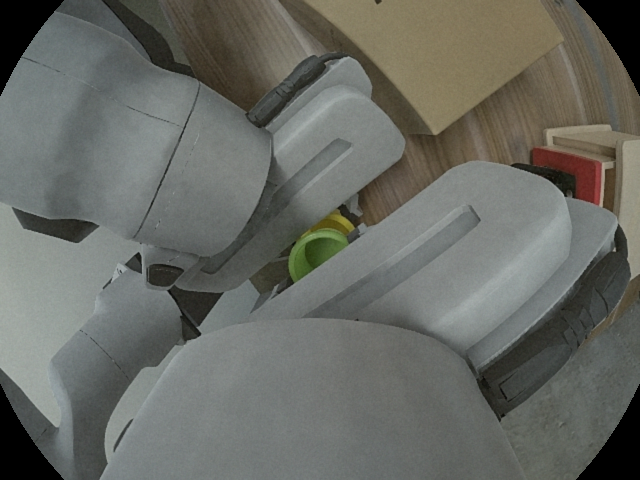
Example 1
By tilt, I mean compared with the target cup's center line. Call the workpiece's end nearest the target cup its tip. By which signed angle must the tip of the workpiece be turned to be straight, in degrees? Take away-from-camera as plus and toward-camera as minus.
-11°

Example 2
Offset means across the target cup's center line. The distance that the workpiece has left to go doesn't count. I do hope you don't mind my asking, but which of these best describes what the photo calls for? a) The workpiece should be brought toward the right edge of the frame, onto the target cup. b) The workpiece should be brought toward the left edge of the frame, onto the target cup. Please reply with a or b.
b

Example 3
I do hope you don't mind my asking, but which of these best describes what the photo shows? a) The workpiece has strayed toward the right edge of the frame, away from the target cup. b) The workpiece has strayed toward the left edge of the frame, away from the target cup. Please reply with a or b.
a

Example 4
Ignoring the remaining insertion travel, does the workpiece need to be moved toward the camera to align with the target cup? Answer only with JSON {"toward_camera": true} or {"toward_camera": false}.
{"toward_camera": true}
